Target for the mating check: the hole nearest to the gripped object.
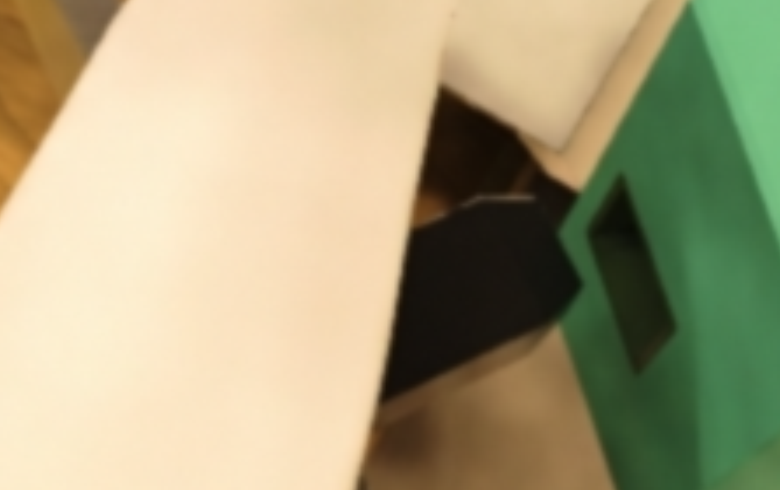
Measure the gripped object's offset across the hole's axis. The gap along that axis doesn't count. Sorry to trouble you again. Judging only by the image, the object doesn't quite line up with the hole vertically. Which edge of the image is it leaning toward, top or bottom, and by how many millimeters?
Top, 3 mm
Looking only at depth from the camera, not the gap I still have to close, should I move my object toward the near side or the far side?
Toward the far side.
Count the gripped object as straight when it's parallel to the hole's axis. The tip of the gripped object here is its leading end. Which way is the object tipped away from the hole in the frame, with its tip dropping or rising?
rising
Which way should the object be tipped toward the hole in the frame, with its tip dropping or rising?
dropping
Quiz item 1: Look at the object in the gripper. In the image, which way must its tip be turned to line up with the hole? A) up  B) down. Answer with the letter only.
B
